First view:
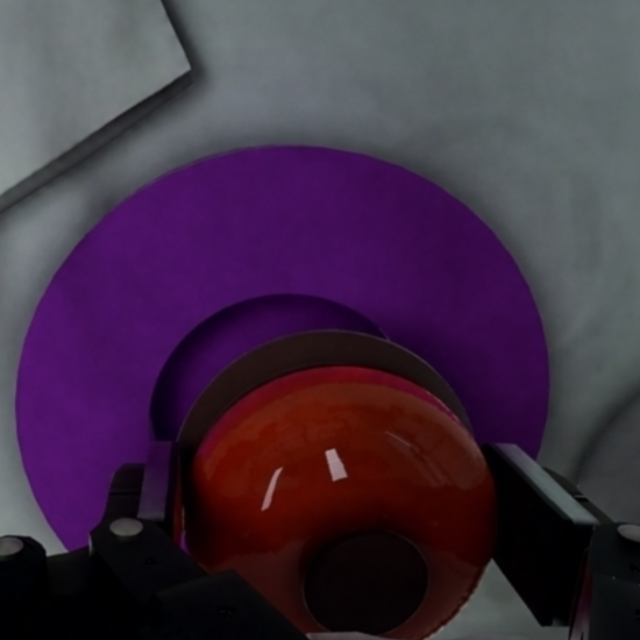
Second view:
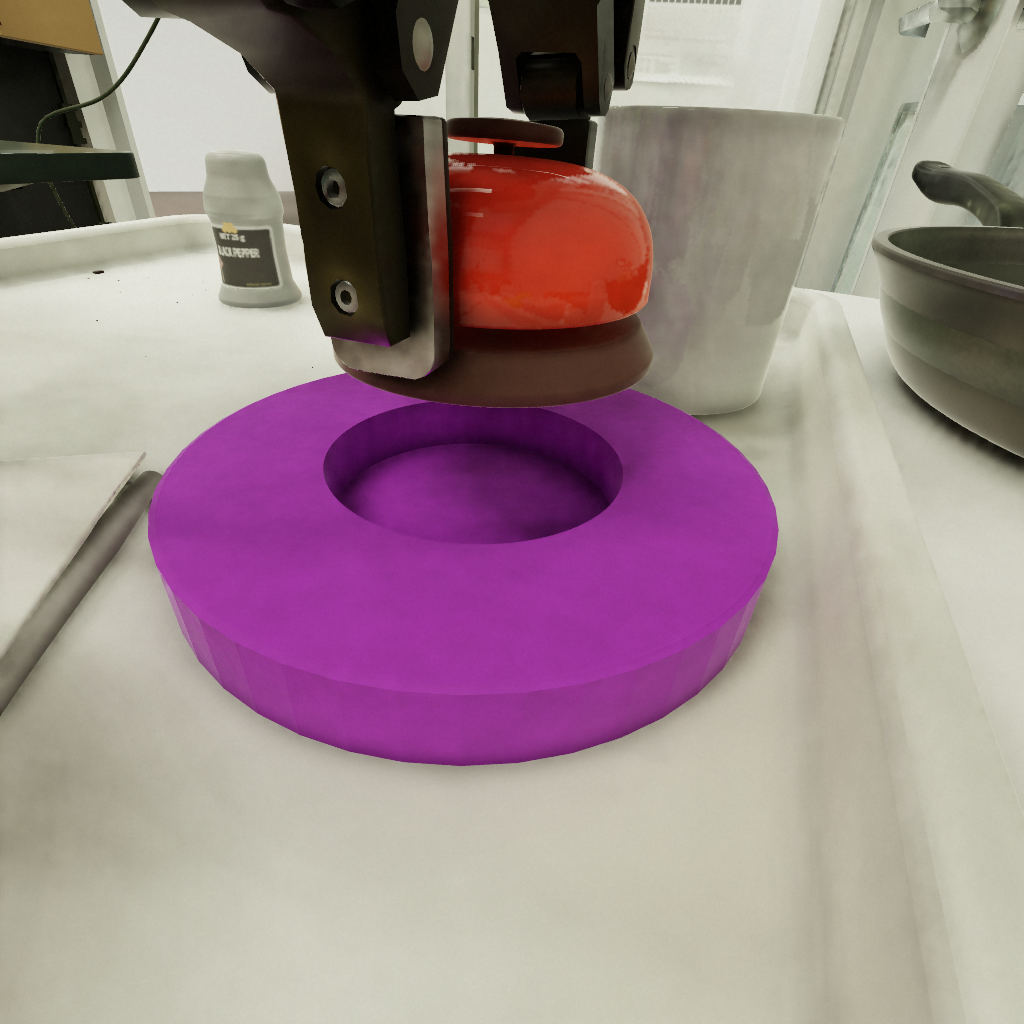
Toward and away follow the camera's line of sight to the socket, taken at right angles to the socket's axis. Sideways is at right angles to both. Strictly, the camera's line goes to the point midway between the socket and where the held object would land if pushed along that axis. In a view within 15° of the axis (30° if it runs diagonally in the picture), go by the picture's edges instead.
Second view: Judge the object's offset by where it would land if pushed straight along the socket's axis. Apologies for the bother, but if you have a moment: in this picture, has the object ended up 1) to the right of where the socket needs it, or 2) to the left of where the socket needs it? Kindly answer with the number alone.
1
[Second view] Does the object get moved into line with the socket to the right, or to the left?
left
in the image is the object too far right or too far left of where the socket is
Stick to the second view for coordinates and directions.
too far right
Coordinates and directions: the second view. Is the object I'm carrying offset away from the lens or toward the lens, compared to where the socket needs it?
It's offset away from the lens.
